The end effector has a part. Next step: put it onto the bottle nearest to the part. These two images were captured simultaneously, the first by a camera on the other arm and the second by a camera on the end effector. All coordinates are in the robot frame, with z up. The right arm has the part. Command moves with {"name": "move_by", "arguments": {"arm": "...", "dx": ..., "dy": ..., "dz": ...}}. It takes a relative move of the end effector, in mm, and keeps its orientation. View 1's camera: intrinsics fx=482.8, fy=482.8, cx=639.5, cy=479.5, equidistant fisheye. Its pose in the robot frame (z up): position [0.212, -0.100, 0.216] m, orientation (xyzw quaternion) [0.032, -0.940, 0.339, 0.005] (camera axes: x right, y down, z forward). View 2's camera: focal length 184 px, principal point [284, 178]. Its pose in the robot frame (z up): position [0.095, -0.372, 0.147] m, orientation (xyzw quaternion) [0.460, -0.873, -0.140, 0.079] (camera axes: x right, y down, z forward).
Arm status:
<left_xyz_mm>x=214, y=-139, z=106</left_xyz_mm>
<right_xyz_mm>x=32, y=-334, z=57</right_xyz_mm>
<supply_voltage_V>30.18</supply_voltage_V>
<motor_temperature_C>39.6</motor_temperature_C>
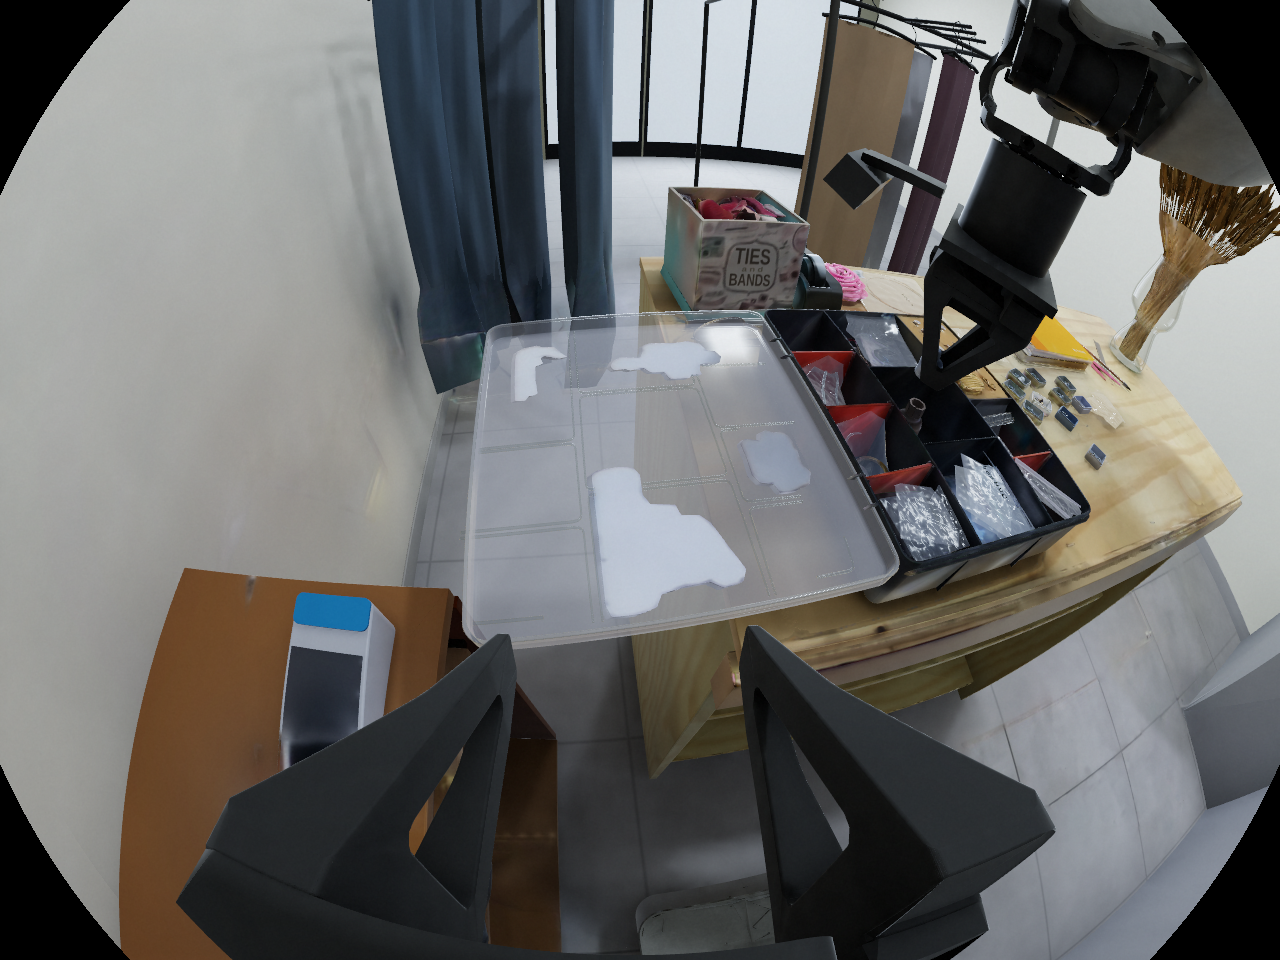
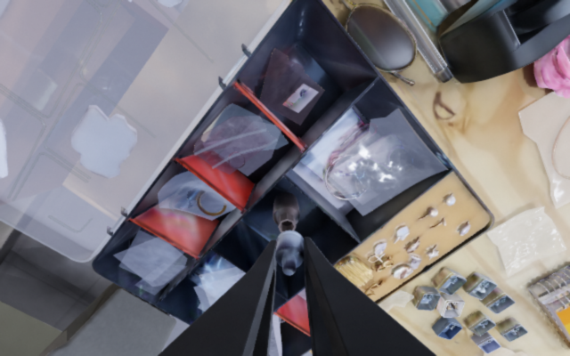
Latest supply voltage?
30.18 V
